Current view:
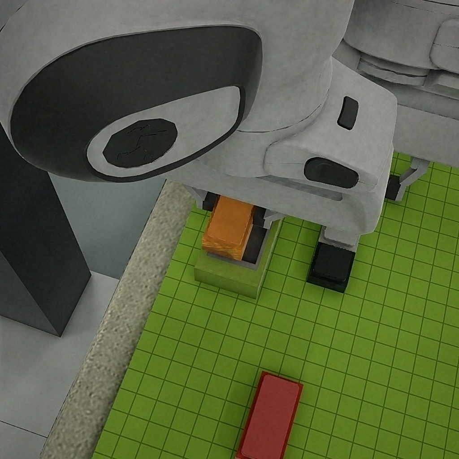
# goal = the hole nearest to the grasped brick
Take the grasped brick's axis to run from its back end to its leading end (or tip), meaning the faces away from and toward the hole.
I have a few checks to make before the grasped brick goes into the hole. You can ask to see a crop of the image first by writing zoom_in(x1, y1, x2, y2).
zoom_in(140, 160, 290, 310)
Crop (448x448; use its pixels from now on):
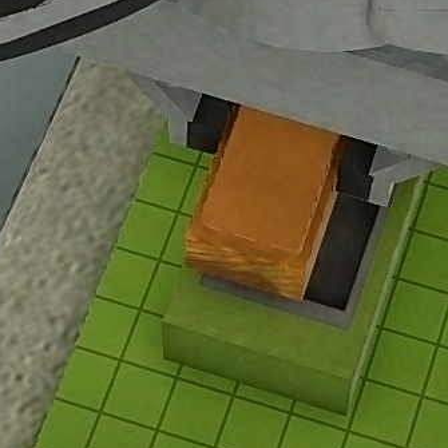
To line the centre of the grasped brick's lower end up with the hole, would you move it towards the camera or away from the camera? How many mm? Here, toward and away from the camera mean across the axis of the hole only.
4.1 mm away
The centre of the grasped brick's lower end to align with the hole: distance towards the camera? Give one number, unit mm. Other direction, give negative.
-4.1
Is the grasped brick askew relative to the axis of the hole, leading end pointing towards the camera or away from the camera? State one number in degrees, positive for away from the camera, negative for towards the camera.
+2
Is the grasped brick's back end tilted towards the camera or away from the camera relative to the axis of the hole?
towards
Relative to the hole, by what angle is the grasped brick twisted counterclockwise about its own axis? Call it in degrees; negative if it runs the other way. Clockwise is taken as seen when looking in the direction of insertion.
+1
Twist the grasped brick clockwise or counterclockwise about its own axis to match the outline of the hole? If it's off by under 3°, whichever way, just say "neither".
neither
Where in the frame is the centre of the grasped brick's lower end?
(279, 180)
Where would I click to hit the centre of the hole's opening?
(317, 183)
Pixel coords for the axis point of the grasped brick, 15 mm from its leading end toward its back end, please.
(281, 155)
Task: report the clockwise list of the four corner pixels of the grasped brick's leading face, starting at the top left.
(259, 65), (369, 97), (301, 302), (185, 267)
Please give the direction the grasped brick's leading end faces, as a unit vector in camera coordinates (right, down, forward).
[-0.02, 0.43, 0.90]
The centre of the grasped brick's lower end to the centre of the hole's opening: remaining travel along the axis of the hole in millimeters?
7.6 mm
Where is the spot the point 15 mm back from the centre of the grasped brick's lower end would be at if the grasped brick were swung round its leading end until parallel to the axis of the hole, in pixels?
(281, 153)
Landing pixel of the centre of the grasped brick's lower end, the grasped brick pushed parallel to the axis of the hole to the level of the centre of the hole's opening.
(278, 193)
